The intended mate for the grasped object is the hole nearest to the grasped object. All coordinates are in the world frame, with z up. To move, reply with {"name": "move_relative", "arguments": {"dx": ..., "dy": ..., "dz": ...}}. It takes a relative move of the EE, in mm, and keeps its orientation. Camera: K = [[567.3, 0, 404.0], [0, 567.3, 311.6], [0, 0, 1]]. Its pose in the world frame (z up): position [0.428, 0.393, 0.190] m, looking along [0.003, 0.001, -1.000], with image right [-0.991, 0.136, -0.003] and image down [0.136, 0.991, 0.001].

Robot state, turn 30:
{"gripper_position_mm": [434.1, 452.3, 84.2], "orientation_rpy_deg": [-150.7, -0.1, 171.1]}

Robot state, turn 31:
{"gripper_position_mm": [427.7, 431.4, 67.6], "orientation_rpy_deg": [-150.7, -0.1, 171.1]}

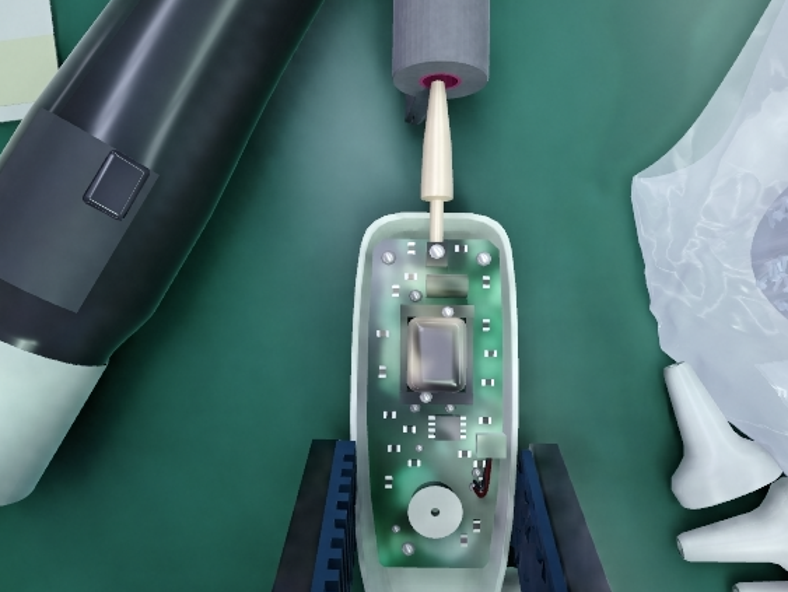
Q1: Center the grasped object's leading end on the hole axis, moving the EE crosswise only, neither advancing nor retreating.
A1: {"name": "move_relative", "arguments": {"dx": -0.6, "dy": 0.1, "dz": -2.3}}
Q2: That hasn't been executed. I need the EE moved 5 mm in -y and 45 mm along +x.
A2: {"name": "move_relative", "arguments": {"dx": 45.0, "dy": -5.0, "dz": 0.0}}
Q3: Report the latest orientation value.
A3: [-150.7, -0.1, 171.1]
